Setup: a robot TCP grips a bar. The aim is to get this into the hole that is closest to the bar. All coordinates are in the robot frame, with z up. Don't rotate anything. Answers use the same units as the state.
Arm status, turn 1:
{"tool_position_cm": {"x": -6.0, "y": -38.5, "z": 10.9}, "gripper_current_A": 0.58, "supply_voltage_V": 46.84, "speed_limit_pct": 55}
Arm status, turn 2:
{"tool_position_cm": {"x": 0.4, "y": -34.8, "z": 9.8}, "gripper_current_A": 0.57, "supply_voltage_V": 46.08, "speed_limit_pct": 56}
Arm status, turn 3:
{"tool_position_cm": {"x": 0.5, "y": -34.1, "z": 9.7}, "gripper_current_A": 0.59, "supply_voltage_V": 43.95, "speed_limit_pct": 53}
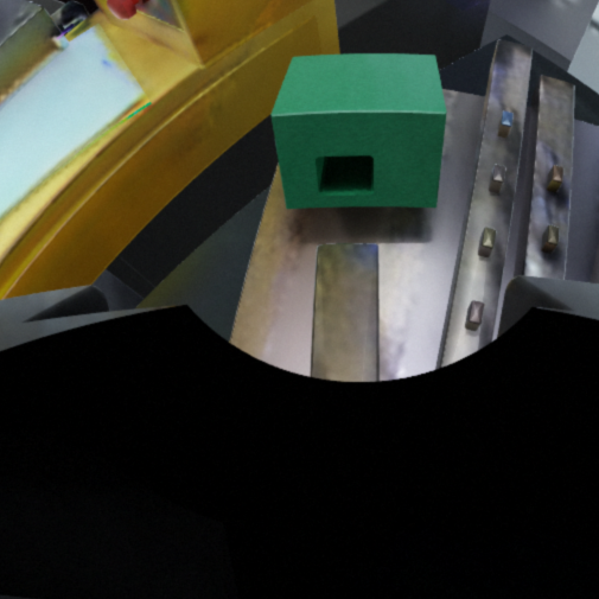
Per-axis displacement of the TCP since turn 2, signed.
{"x": 0.1, "y": 0.7, "z": -0.1}
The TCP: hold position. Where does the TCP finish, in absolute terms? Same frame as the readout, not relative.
{"x": 0.5, "y": -34.1, "z": 9.7}
